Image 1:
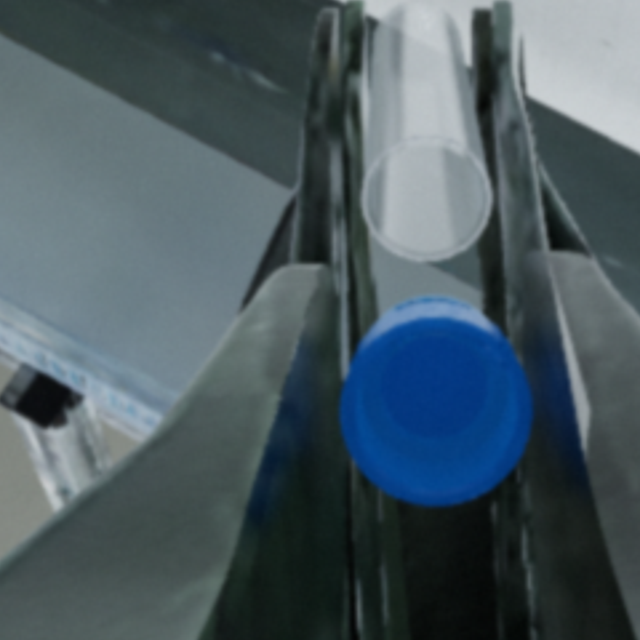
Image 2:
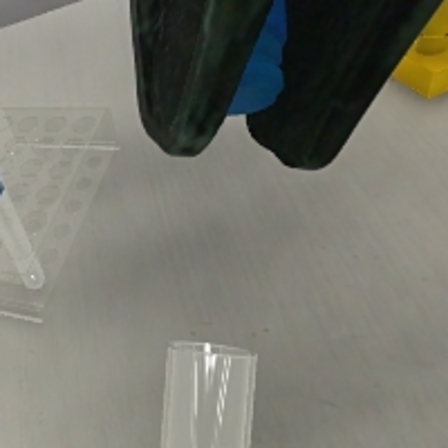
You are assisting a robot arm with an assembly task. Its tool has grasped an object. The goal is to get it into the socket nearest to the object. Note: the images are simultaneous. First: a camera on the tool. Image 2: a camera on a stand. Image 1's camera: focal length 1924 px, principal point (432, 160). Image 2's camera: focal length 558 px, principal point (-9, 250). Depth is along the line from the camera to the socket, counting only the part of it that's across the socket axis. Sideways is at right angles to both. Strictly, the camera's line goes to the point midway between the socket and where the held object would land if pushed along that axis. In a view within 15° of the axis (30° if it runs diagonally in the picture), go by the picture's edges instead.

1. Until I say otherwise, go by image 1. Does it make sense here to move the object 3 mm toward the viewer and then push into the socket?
Not yet. Tilt the object's tail end 10° away from the viewer, pivoting on its leading end. Then make that move, and push it straight in.
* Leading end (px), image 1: (433, 363)
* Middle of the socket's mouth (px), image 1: (426, 199)
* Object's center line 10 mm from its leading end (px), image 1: (434, 391)
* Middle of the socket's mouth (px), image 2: (211, 348)
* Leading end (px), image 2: (240, 101)
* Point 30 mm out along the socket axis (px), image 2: (226, 142)
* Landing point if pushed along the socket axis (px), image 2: (221, 351)
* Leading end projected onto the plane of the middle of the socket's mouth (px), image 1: (425, 228)

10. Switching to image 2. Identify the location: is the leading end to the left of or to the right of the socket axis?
Right
